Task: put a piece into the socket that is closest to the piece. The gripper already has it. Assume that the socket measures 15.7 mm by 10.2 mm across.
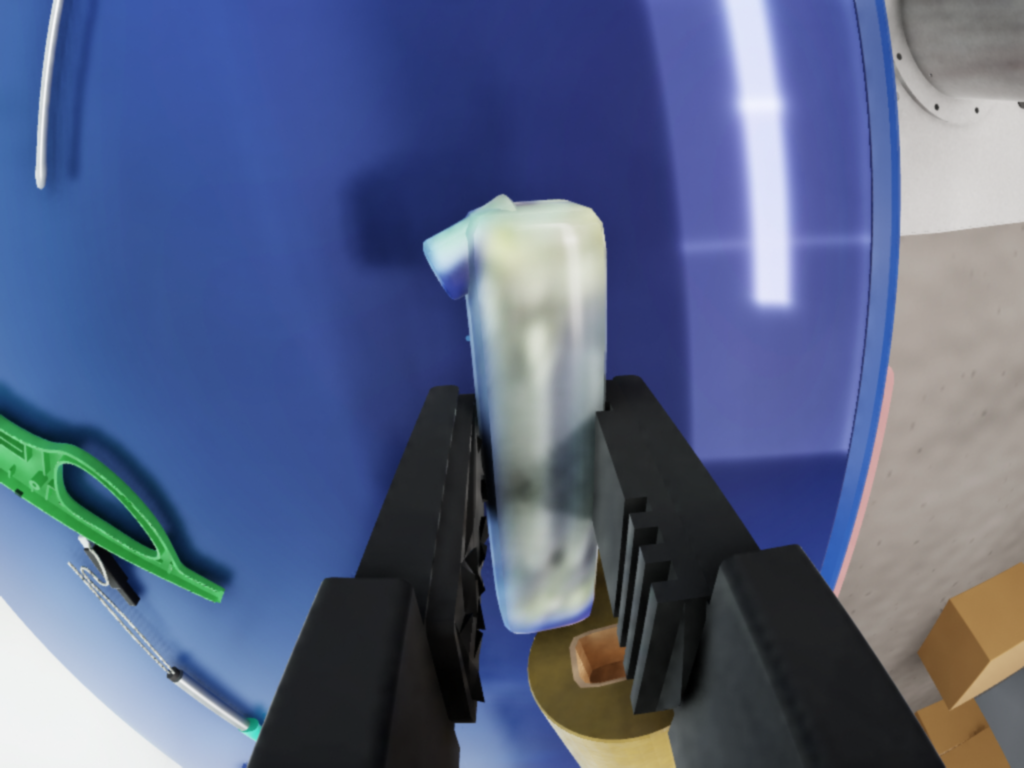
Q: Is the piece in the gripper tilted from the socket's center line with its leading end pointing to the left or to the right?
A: Left
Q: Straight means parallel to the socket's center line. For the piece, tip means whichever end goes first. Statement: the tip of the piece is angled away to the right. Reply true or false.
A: false
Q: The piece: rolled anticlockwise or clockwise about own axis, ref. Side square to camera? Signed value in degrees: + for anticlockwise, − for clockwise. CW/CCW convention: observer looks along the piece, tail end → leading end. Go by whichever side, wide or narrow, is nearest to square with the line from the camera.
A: 11.9
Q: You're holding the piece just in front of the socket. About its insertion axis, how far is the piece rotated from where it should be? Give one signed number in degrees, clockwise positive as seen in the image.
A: -8.7°
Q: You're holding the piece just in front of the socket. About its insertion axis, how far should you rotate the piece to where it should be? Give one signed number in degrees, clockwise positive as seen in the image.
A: +8.7°
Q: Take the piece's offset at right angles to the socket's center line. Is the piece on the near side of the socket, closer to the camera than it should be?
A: No
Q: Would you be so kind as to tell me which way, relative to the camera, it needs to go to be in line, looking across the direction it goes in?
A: Toward the camera
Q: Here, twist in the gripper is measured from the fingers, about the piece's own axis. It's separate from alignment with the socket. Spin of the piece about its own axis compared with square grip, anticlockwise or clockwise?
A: Anticlockwise
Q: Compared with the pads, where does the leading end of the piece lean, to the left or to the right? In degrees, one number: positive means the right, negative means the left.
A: 0.2
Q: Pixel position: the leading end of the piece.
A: [545, 614]
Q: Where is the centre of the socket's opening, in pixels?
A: [623, 650]
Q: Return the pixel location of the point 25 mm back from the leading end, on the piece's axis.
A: [540, 493]
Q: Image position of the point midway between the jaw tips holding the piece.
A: [538, 437]
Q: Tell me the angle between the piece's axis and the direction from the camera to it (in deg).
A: 38.8 degrees
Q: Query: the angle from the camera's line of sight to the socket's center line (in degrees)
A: 32.2 degrees
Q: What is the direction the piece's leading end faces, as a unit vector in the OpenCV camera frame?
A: [0.06, 0.90, 0.44]
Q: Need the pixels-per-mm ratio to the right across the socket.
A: 6.1
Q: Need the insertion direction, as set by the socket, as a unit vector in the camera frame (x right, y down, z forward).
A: [0.31, 0.84, 0.44]
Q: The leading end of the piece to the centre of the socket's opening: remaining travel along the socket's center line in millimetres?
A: 8.7 mm
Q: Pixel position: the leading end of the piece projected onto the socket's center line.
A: [614, 621]
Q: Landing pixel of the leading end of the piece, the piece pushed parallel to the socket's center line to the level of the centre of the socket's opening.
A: [558, 642]
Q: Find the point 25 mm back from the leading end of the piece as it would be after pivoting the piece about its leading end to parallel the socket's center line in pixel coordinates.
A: [493, 504]
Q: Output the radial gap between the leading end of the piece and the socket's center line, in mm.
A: 11.6 mm
